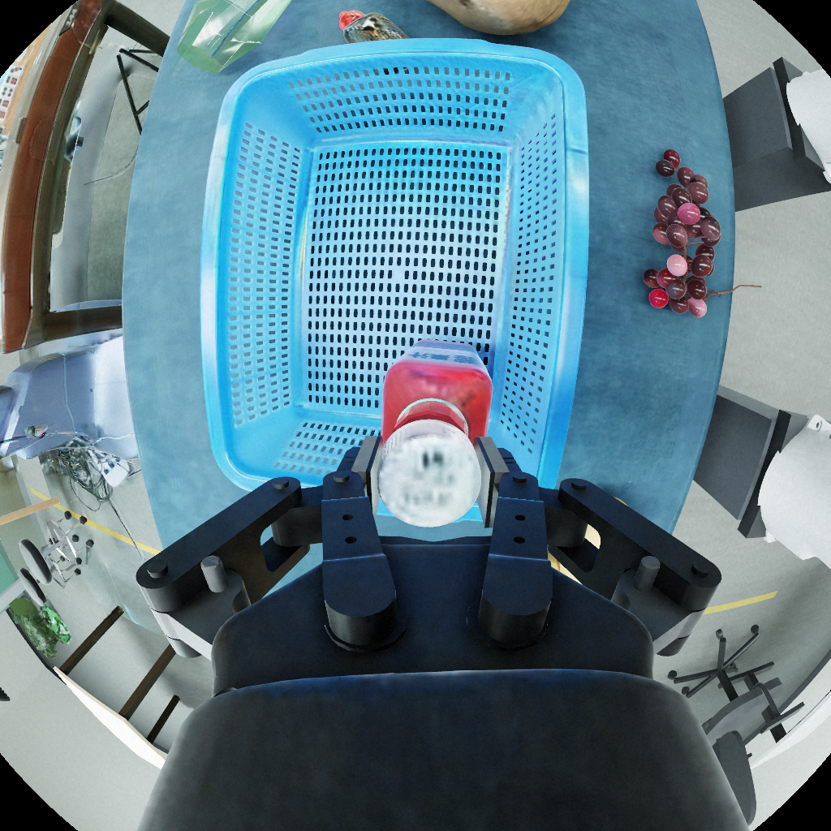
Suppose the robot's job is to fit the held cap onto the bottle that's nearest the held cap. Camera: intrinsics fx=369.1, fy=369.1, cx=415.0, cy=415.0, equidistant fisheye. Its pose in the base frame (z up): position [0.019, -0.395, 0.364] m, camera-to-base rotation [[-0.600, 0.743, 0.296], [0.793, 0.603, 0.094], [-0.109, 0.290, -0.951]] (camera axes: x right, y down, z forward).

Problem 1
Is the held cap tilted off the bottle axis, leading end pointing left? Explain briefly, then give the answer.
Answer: Leading end at [428, 465]
10 mm back along its center line: [428, 476]
If it were straight, that would be at [426, 476]
The difference has a component of 2.6 px right
At about 2.6 px/mm, that's 2.6 / 2.6 = 1.0 mm
Its rear end leans asin(1.0 / 10) = 6° that way, so its leading end points left
So: yes

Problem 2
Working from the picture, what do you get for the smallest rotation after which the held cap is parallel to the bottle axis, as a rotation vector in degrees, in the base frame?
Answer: [5, 4, 0]

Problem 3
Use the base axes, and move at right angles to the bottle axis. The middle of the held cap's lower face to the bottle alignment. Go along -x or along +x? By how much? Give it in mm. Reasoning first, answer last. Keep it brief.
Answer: Move right ≈ -1.2 mm, along [-0.47, 0.88, 0.00]
Move to the far side ≈ -4.1 mm, along [0.88, 0.47, 0.00]
x: -1.2 × -0.47 + -4.1 × 0.88 = -3.0 mm
So: 3.0 mm -x

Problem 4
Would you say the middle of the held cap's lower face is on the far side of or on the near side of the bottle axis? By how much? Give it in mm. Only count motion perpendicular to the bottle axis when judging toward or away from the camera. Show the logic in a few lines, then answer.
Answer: Leading end at [428, 465], bottle at [428, 449]
Gap along the axis ≈ 7.7 mm
Pushed straight on, it lands at [429, 458]
Its miss has a component of 8.7 px to the far side
Scale that way ≈ 2.15 px/mm
Offset = 8.7 / 2.15 = 4.0 mm
So: 4.0 mm to the far side

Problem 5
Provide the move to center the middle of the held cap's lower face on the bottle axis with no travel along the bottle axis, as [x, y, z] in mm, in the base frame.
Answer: [-3.0, -3.0, 0.0]

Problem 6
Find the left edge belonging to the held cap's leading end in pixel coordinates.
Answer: [379, 458]

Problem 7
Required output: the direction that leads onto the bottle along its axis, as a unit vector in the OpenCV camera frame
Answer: [0.11, -0.29, 0.95]

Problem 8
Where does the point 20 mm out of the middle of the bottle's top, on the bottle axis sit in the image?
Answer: [424, 469]

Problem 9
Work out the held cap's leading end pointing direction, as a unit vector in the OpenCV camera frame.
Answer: [0.01, -0.29, 0.96]

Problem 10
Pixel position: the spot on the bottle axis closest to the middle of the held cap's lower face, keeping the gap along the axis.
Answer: [427, 456]

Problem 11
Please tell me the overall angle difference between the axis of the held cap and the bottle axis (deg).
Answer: 6
